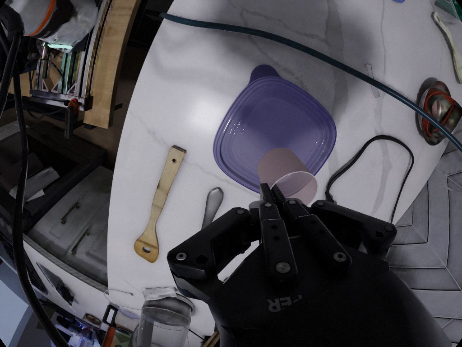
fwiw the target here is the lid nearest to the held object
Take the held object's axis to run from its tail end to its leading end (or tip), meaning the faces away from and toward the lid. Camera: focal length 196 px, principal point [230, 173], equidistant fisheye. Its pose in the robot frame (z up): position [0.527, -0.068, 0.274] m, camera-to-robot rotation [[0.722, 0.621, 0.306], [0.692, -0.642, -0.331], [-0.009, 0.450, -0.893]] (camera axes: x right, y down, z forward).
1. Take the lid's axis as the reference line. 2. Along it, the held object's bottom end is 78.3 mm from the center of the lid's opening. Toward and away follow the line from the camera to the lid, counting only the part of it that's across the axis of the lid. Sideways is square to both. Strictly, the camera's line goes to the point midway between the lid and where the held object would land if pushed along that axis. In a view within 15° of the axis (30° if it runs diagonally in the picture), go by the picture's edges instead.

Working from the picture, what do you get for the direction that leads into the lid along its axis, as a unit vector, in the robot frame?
[0.00, 0.00, -1.00]

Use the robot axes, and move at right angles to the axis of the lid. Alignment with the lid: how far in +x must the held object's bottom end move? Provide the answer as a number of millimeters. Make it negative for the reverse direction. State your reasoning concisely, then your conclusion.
Move right ≈ 14.2 mm, along [0.22, 0.98, 0.00]
Move away from the camera ≈ 13.8 mm, along [0.98, -0.22, 0.00]
x: 14.2 × 0.22 + 13.8 × 0.98 = 16.6 mm
=> 16.6

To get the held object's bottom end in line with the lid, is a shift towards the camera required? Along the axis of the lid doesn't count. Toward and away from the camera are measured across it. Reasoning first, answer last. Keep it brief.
Leading end at [277, 165], lid at [278, 145]
Gap along the axis ≈ 78.3 mm
Pushed straight in, it lands at [265, 142]
Its miss has a component of 9.1 px towards the camera
Scale that way ≈ 0.66 px/mm
Offset = 9.1 / 0.66 = 13.8 mm
=> no

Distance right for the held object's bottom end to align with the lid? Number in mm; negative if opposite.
14.2

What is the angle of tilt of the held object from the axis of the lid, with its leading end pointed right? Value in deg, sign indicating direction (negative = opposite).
-2

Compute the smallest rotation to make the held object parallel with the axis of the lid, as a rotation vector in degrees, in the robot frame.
[0, -10, 0]

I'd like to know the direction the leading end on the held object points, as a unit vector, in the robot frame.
[-0.17, 0.01, -0.99]

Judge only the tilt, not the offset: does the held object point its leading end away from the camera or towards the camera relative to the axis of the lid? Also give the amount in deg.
towards, 10°

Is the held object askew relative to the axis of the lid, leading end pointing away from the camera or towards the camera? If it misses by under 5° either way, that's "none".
towards
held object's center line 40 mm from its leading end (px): [290, 189]
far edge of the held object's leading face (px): [285, 178]
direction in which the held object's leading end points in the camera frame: [-0.11, -0.55, 0.83]
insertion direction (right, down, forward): [0.01, -0.45, 0.89]
